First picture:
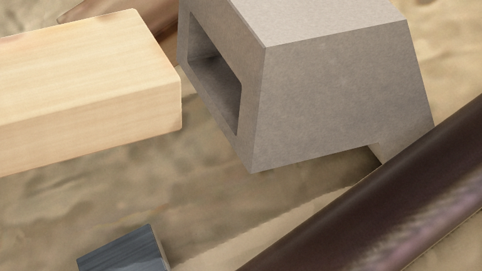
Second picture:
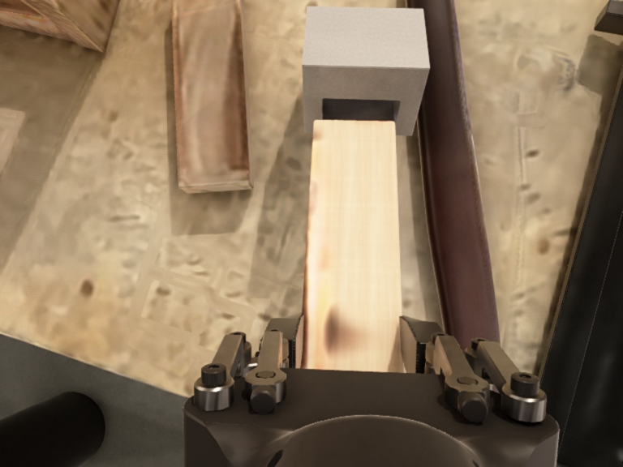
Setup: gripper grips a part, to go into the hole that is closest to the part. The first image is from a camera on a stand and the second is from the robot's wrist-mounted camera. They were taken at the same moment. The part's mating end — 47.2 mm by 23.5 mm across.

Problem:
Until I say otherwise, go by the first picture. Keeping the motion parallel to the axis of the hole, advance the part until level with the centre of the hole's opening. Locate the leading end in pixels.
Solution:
(209, 57)
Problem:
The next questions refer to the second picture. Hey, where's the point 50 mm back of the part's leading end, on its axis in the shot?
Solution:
(352, 204)
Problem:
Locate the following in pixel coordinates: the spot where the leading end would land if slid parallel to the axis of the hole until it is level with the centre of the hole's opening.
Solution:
(353, 108)
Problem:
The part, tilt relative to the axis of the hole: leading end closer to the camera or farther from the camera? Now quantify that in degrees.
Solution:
Closer, 3°
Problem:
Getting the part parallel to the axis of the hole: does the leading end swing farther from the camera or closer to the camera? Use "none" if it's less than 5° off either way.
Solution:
none
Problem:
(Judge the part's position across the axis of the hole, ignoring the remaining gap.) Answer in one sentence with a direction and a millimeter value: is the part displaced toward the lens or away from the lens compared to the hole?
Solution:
It is displaced 4.5 mm toward the lens.
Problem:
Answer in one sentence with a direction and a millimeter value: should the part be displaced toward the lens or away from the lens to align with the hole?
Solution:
It should be displaced 4.5 mm away from the lens.
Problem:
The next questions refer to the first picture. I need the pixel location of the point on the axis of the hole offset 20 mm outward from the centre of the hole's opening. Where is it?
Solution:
(161, 82)
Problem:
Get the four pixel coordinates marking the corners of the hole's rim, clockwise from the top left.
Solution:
(189, 10), (242, 84), (236, 137), (186, 61)
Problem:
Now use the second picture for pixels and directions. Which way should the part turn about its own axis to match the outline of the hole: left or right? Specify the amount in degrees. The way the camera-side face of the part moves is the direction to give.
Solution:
Right, 2°
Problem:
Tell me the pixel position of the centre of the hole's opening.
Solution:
(359, 113)
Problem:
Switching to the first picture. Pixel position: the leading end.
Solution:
(158, 66)
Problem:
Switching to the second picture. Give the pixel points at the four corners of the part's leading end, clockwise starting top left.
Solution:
(313, 119), (395, 120), (390, 145), (314, 144)
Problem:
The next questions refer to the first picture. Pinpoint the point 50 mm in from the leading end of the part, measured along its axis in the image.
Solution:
(22, 100)
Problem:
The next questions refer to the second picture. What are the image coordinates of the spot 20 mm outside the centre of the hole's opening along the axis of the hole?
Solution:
(359, 137)
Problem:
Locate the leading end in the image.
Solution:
(353, 132)
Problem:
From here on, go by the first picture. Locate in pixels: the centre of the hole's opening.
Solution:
(212, 72)
